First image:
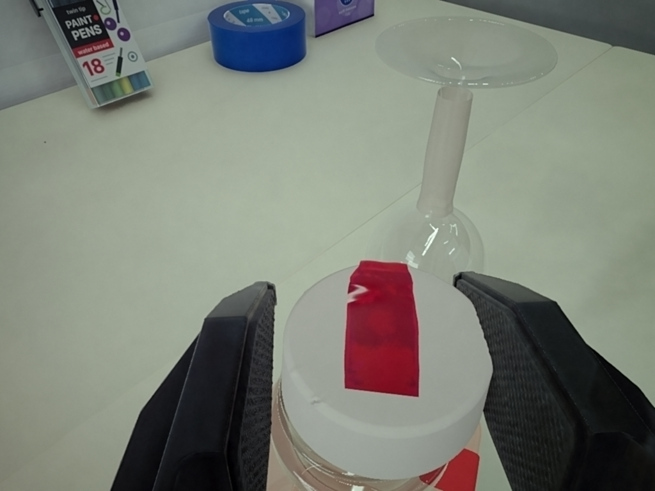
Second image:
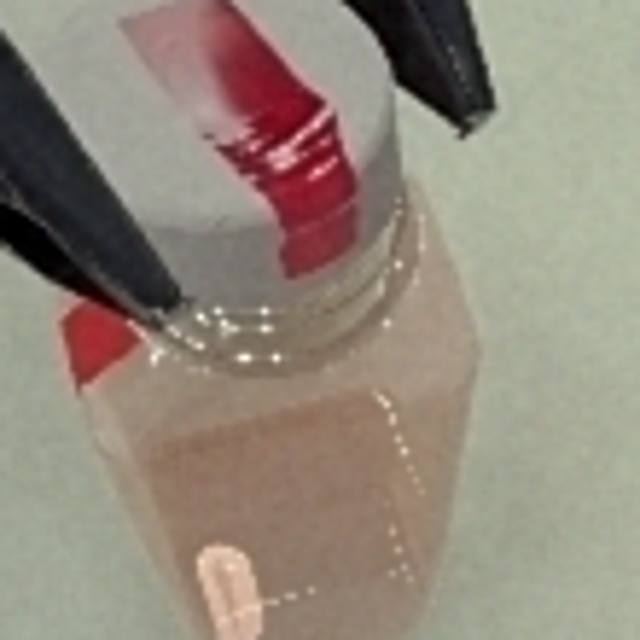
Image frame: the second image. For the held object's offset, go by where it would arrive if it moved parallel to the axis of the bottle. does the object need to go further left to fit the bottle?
no

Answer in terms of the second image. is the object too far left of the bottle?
yes

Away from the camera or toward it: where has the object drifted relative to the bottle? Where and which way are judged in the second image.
Toward it
